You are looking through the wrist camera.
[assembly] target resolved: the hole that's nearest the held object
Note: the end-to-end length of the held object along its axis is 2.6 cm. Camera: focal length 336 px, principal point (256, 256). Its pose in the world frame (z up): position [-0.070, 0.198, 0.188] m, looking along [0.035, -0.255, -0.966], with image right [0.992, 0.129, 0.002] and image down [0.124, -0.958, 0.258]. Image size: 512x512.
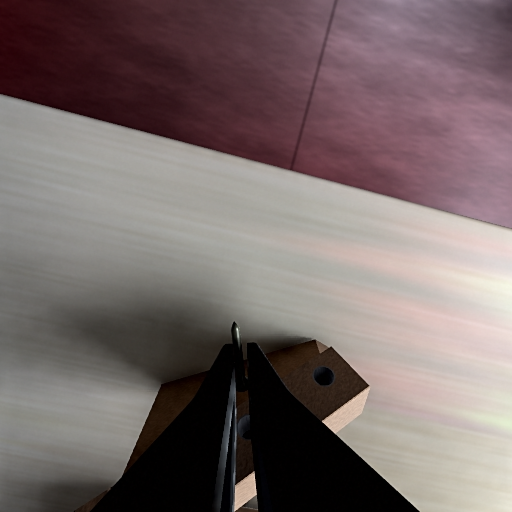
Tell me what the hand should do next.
Swing the held object's tail end 16° to the near side, pivoting on its leading end. Then guide it straight in.
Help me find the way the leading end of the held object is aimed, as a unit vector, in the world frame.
[0.20, -0.97, -0.16]
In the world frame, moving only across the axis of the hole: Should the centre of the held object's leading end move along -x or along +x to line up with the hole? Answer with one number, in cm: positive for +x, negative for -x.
-0.01
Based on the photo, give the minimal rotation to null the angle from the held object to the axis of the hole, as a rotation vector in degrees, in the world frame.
[16, 3, -1]
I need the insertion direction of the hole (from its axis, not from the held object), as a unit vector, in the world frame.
[0.17, -0.88, -0.43]
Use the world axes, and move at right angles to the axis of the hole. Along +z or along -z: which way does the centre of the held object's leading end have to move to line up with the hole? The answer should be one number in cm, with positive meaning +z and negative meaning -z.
0.00
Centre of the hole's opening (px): (248, 426)
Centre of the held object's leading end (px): (242, 385)
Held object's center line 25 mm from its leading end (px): (234, 322)
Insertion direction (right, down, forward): [0.06, 0.76, 0.65]
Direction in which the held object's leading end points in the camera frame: [0.08, 0.91, 0.41]
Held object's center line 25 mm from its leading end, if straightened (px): (234, 339)
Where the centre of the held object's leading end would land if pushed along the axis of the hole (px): (249, 426)
